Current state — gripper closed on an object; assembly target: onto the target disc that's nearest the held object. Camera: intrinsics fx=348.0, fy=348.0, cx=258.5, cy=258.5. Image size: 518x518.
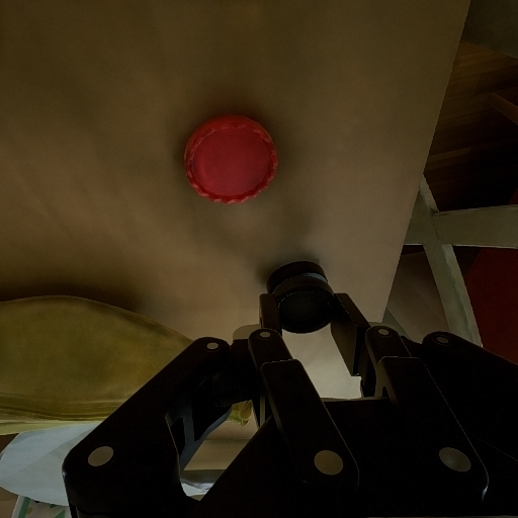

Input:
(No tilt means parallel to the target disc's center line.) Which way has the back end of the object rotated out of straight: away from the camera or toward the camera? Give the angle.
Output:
Toward the camera, 14.7°
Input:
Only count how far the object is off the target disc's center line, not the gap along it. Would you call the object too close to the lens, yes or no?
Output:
Yes
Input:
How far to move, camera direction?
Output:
3.2 mm away from the camera.
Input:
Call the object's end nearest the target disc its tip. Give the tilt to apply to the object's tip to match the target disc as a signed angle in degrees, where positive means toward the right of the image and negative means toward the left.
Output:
-5.9°
